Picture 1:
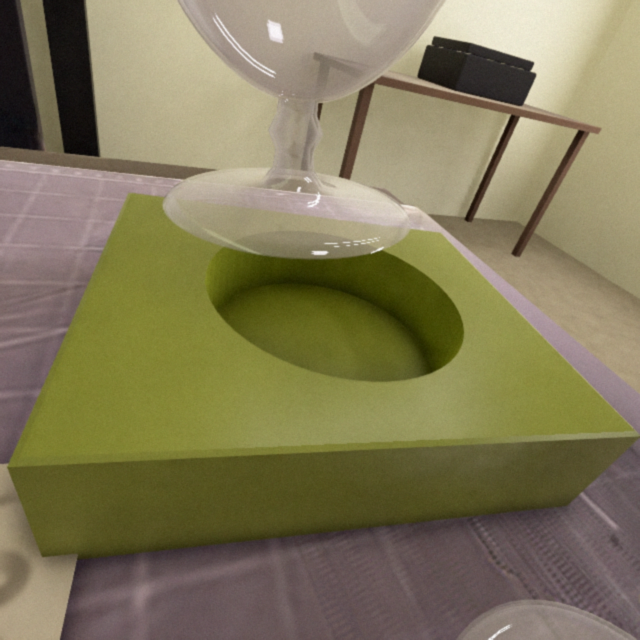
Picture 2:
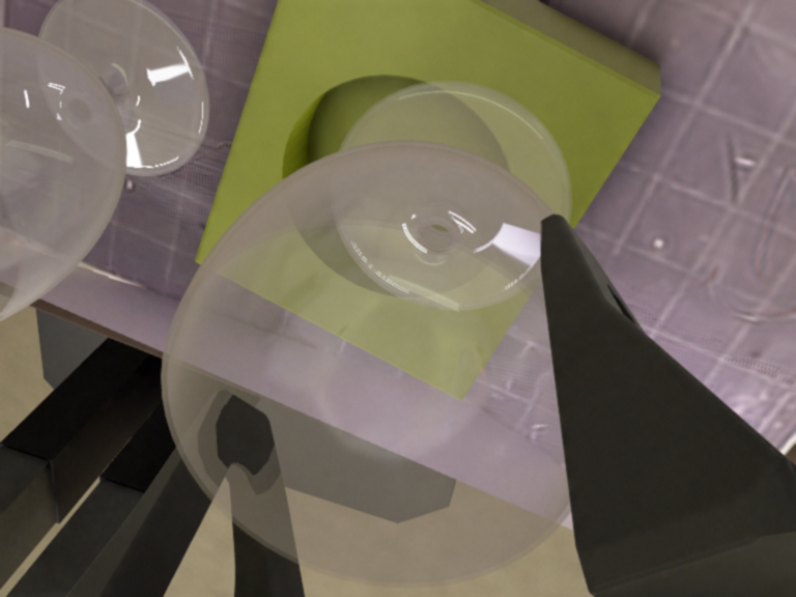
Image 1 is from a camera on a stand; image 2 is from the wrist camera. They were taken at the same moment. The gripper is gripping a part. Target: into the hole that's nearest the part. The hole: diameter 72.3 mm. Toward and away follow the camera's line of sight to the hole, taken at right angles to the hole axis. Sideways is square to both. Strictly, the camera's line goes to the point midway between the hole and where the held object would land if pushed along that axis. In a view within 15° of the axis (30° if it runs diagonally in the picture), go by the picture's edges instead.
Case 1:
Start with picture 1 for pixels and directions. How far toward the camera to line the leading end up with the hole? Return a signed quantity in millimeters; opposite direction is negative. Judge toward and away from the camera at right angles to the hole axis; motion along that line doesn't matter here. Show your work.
Picture 1: leading end at (290, 207), hole at (338, 288)
Picture 2: leading end at (448, 202), hole at (394, 194)
Let g be the gap along the axis, d the offset away from picture 1's camera, and s the offset to the right in picture 1
s ≈ -18.2 mm
In picture 1 it looks 18.1 mm out along the axis: 0.87 g + 0.49 d + 0.05 s = 18.1
In picture 2 it looks 13.8 mm across the axis (right is positive): 0.99 d - 0.17 s = 13.8
Solving: g = 15.8 mm, d = 10.8 mm
=> 10.8
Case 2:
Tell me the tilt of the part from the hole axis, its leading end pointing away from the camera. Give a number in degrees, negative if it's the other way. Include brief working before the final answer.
Leading end at (290, 207)
30 mm back along its center line: (298, 83)
If it were straight, that would be at (312, 86)
The difference has a component of 0.3 px away from the camera
At about 0.61 px/mm, that's 0.3 / 0.61 = 0.5 mm
Its back end leans asin(0.5 / 30) = 1° that way, so its leading end points toward the camera
=> -1
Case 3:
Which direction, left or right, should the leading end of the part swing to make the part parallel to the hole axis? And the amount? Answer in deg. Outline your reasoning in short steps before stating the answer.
Leading end at (290, 207)
30 mm back along its center line: (298, 83)
If it were straight, that would be at (312, 86)
The difference has a component of 14.7 px left
At about 4.25 px/mm, that's 14.7 / 4.25 = 3.5 mm
Its back end leans asin(3.5 / 30) = 7° that way, so its leading end points right
=> 7° left
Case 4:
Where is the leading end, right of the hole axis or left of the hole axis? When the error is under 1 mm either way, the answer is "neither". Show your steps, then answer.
Leading end at (290, 207), hole at (338, 288)
Gap along the axis ≈ 15.7 mm
Pushed straight in, it lands at (281, 256)
Its miss has a component of 62.5 px left
Scale that way ≈ 3.43 px/mm
Offset = 62.5 / 3.43 = 18.2 mm
=> left
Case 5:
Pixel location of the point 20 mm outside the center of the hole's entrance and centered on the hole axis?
(357, 222)
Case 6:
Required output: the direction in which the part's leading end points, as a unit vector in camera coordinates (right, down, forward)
[-0.10, 0.82, 0.56]
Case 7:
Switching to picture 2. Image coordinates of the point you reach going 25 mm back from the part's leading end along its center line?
(436, 236)
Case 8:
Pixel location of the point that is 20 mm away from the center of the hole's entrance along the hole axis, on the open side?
(375, 222)
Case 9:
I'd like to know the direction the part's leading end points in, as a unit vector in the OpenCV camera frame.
[0.17, -0.45, 0.88]
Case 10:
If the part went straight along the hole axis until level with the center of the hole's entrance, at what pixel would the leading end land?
(460, 180)
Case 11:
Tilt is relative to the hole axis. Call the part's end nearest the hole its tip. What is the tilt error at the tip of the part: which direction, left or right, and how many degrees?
Left, 3°
